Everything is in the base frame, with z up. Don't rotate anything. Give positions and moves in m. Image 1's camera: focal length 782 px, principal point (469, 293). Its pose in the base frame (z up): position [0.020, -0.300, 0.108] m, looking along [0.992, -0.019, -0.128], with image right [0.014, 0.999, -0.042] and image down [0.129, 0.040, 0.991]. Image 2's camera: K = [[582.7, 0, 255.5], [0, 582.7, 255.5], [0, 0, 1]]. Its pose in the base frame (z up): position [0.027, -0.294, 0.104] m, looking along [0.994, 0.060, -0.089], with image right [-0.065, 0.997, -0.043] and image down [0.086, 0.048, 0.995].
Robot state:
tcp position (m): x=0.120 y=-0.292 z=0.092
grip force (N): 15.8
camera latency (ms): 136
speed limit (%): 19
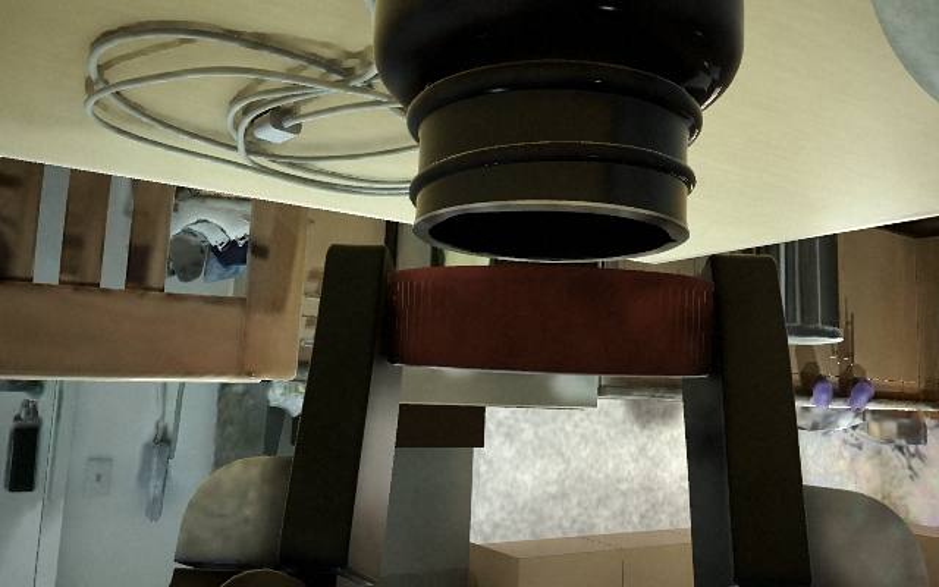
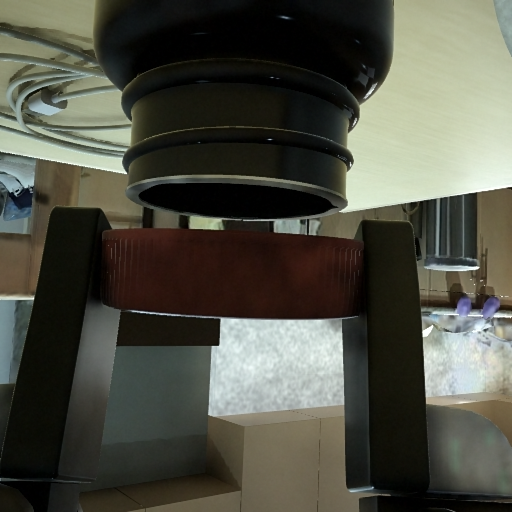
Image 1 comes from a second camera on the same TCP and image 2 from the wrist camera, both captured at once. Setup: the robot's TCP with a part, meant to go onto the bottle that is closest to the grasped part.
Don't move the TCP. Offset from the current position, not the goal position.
x=0.000 y=0.000 z=0.000
